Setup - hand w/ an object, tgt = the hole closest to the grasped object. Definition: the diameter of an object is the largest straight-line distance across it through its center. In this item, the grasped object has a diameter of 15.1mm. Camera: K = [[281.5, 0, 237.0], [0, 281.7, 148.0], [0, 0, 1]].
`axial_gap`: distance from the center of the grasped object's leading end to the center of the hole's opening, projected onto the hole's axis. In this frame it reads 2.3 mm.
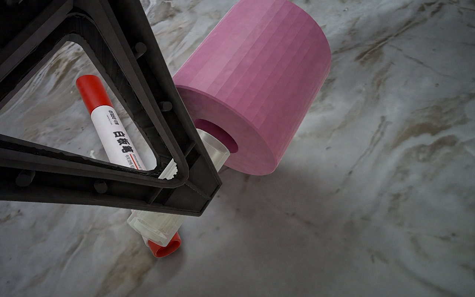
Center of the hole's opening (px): (215, 136)
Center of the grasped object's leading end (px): (212, 141)
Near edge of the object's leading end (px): (215, 137)
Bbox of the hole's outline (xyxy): [192, 118, 238, 153]
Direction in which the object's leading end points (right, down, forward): [0.55, -0.80, 0.25]
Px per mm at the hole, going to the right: 2.9
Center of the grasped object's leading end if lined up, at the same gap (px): (211, 141)
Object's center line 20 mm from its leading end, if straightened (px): (179, 190)
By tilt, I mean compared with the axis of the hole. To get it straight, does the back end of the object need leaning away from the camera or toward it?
Toward the camera
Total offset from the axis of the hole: 0 mm
